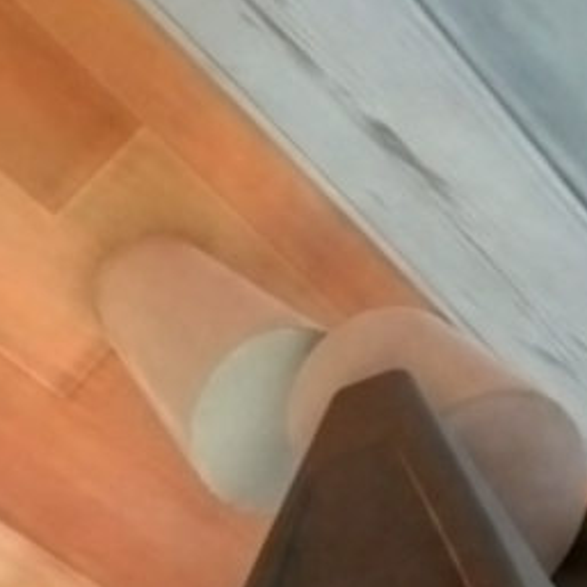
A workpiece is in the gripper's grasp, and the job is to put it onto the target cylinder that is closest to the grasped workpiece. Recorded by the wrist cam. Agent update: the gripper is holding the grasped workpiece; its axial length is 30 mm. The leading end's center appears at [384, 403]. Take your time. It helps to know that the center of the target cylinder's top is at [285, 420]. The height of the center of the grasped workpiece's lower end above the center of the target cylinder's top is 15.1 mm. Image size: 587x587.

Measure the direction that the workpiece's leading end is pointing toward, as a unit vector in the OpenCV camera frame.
[-0.39, -0.18, 0.90]
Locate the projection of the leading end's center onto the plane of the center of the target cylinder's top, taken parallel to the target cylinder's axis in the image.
[340, 372]
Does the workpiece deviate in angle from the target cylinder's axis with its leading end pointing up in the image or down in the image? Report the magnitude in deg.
up, 5°
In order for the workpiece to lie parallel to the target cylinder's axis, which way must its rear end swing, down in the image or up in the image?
up
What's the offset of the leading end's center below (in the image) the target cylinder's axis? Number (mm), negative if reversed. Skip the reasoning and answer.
-6
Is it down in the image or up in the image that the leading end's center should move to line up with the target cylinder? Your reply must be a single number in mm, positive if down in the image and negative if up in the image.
6
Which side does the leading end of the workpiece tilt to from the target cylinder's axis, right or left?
right
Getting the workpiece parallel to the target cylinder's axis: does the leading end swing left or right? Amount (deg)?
left, 4°
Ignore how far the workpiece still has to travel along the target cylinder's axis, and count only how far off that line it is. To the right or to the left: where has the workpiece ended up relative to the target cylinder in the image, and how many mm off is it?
To the right, 9 mm
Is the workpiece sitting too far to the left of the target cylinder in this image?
No
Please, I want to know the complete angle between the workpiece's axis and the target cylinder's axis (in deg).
6°
